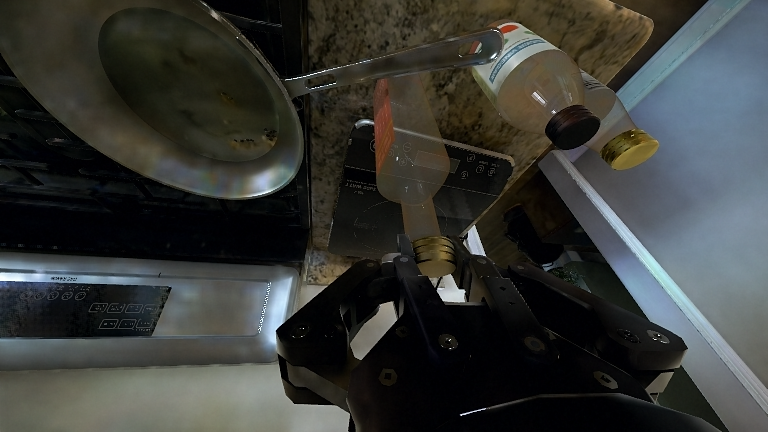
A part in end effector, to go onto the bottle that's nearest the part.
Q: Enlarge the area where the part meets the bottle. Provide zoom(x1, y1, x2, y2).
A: zoom(370, 200, 470, 300)
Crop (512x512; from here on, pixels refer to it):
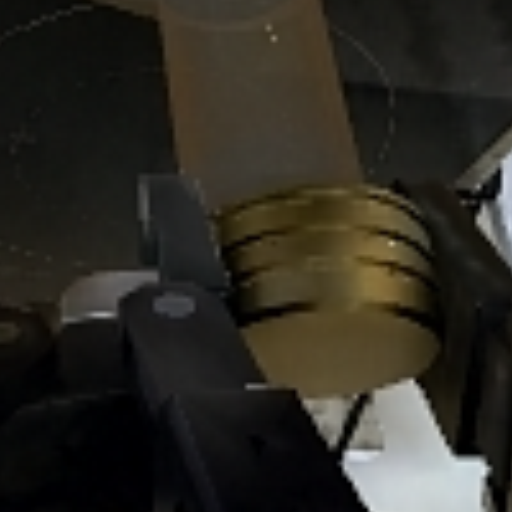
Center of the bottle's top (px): [274, 206]
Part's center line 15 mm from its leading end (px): [320, 346]
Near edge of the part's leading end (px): [297, 182]
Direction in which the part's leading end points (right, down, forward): [0.01, -0.82, 0.58]
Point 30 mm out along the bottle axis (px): [312, 418]
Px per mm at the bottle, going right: 7.4
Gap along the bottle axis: 5.7 mm
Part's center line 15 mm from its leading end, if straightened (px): [327, 344]
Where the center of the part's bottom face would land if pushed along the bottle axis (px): [300, 203]
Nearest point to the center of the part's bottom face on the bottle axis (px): [281, 243]
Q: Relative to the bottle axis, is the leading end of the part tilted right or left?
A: Right
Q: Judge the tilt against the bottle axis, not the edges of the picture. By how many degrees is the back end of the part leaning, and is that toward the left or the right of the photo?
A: 3.7°, toward the left.
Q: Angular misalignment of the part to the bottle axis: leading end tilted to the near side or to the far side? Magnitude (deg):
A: Near side, 1.3°
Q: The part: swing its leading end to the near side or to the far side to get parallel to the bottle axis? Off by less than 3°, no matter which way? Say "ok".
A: ok
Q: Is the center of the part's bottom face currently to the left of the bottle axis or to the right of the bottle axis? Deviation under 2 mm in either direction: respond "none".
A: Right
